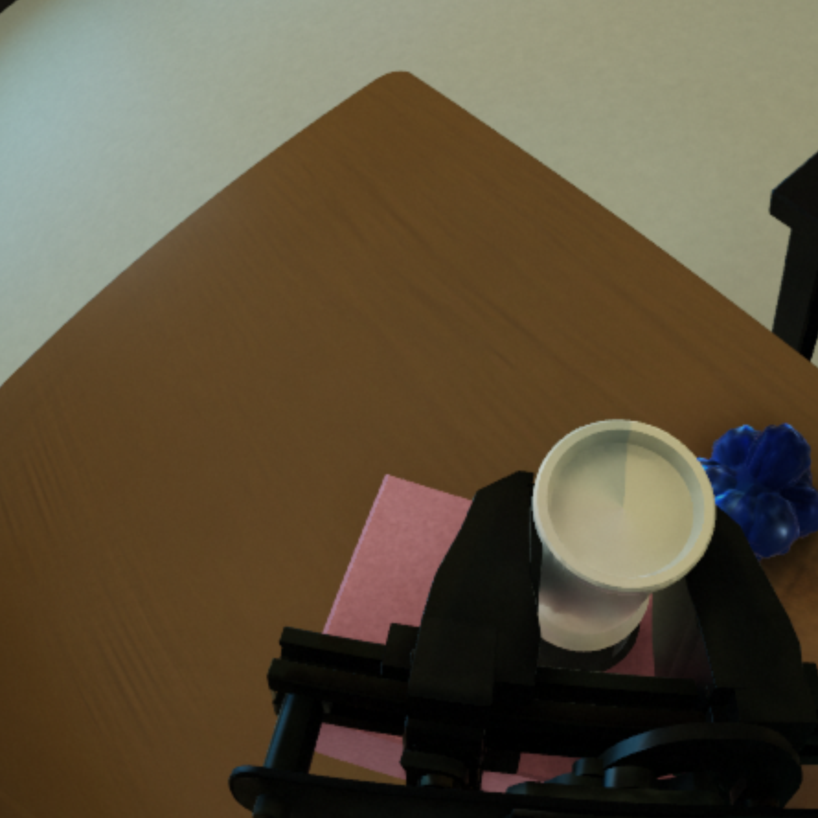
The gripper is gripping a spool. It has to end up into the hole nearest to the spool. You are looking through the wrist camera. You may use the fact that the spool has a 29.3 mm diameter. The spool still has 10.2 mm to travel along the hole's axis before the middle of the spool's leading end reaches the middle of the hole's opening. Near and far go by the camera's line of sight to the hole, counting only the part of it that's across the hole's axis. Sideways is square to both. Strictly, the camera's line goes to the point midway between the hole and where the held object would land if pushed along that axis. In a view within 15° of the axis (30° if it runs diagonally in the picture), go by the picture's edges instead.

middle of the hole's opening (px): (568, 607)
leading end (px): (581, 585)
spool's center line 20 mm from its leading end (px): (596, 557)
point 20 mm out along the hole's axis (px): (591, 563)
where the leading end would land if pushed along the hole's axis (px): (570, 606)
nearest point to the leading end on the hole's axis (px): (579, 586)
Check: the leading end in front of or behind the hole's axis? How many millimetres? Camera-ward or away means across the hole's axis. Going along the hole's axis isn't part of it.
0.5 mm behind
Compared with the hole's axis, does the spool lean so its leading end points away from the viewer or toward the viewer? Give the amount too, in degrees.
15° away
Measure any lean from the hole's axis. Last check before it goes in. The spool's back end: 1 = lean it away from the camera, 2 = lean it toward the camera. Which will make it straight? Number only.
1
